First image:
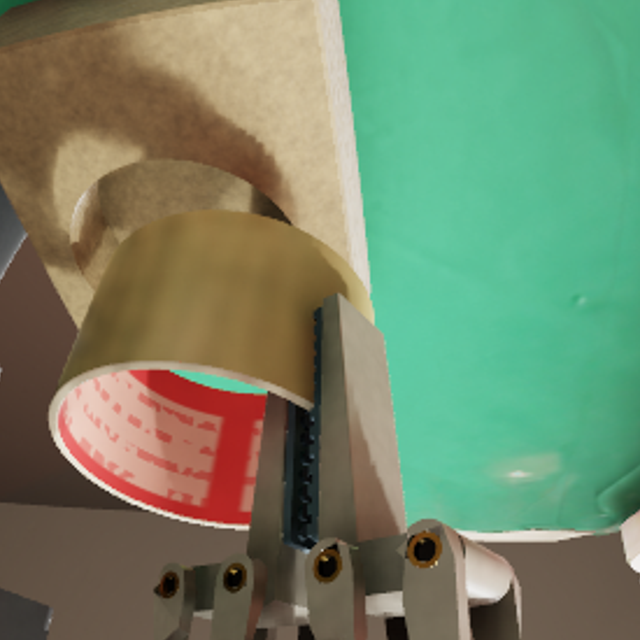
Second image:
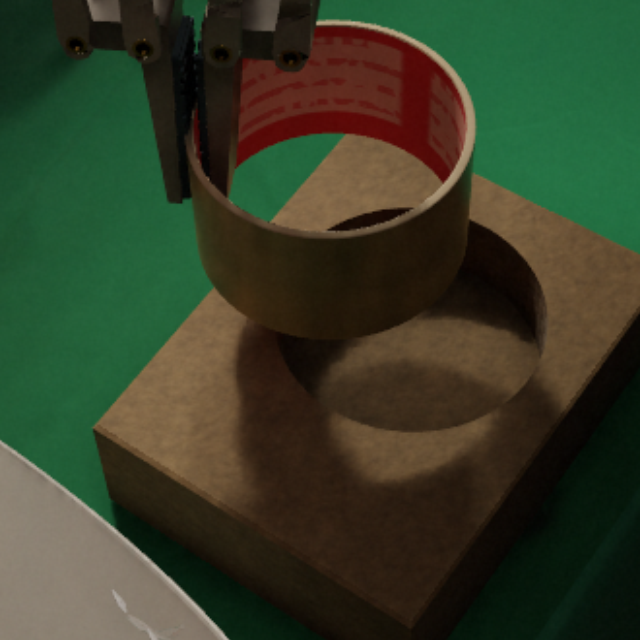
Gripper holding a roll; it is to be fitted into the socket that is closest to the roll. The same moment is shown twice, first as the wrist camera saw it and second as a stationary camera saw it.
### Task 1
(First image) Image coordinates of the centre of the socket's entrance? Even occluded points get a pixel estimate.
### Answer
(184, 261)
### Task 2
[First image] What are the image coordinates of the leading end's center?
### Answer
(235, 317)
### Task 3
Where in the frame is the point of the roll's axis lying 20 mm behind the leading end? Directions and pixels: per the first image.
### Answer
(223, 371)
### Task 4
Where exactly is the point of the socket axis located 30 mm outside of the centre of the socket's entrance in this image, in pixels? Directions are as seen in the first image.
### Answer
(162, 326)
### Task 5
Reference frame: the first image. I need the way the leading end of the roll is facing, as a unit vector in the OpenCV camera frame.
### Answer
[0.11, -0.78, 0.61]
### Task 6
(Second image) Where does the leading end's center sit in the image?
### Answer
(330, 229)
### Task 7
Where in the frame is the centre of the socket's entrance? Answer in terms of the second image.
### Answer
(409, 315)
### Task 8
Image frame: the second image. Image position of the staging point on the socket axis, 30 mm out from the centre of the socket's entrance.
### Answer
(410, 259)
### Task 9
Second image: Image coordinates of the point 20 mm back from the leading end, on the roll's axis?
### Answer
(329, 188)
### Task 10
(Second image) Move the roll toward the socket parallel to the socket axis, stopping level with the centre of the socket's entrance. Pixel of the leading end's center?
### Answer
(332, 288)
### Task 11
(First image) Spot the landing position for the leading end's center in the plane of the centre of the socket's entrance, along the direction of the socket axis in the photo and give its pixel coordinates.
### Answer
(253, 247)
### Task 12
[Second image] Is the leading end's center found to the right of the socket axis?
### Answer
No
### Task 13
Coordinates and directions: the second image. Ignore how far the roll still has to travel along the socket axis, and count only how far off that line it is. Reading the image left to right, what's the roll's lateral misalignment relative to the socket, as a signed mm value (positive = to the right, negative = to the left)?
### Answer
-23.7 mm
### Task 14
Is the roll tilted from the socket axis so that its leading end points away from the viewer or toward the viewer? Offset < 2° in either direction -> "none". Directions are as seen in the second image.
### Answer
none
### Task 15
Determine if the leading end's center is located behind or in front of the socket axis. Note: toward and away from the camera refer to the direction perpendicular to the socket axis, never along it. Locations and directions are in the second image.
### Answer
Behind
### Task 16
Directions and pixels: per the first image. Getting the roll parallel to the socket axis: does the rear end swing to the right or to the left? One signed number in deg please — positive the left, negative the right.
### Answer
1
